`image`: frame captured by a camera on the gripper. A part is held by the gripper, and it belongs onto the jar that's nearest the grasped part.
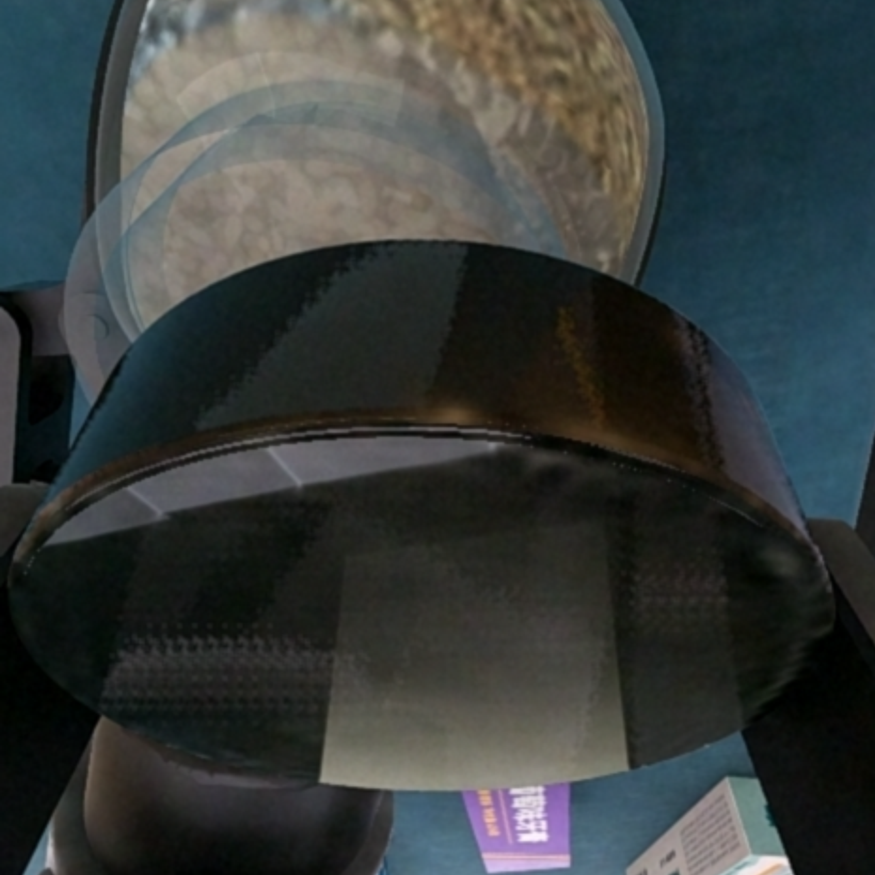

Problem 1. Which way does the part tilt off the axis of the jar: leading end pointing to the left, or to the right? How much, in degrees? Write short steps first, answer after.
Leading end at [440, 525]
10 mm back along its center line: [436, 612]
If it were straight, that would be at [435, 605]
The difference has a component of 2.6 px to the right
At about 10.69 px/mm, that's 2.6 / 10.69 = 0.2 mm
Its tail end leans asin(0.2 / 10) = 1° that way, so its leading end points to the left
So: 1 degree left
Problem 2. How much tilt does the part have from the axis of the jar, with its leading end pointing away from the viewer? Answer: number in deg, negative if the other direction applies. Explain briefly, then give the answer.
If it were straight, the part would be seen about 48° from end-on
It's seen about 54° from end-on
Its tail end leans 54 - 48 = 6° away from the viewer, so its leading end points toward the viewer
So: -6
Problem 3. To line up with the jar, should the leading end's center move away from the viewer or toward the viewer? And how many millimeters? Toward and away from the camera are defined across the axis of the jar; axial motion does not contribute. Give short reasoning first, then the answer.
Leading end at [440, 525], jar at [336, 398]
Gap along the axis ≈ 17.6 mm
Pushed straight on, it lands at [446, 420]
Its miss has a component of 2.9 px away from the viewer
Scale that way ≈ 6.46 px/mm
Offset = 2.9 / 6.46 = 0.4 mm
So: 0.4 mm toward
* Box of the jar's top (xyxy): [65, 123, 587, 558]
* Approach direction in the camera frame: [0.00, -0.68, 0.74]
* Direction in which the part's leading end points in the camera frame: [0.00, -0.75, 0.66]
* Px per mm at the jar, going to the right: 8.5
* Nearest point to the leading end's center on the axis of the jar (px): [307, 502]
